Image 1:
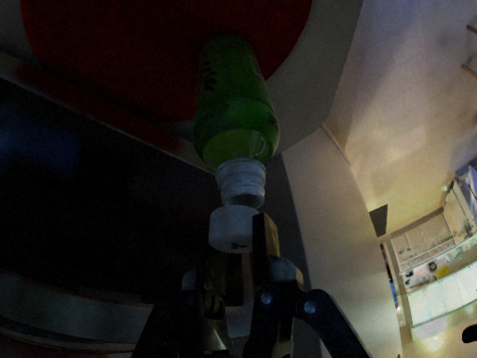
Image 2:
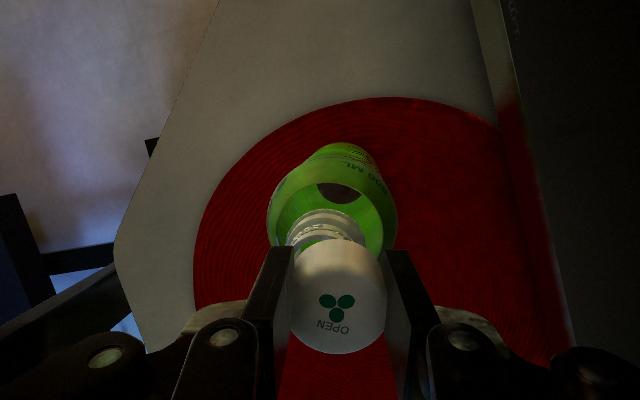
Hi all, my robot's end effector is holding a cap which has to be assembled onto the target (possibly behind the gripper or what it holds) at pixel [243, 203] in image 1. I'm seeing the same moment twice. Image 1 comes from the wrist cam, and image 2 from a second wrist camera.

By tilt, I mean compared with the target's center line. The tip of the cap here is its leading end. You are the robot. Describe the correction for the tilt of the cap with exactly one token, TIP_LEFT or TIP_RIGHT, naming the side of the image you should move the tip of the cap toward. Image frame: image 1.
TIP_LEFT

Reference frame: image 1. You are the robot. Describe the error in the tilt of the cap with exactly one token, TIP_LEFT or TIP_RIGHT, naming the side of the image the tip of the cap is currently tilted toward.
TIP_RIGHT

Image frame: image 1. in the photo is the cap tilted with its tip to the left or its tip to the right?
right

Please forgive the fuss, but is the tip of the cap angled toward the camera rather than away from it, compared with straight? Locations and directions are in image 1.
No

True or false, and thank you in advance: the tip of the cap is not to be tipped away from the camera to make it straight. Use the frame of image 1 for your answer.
True

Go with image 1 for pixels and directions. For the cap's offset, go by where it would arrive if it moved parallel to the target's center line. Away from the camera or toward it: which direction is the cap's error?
Away from the camera.

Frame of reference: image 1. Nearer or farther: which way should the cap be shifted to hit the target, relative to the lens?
Nearer

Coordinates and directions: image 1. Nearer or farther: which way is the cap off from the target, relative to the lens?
Farther

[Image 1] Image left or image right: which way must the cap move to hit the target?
Image right
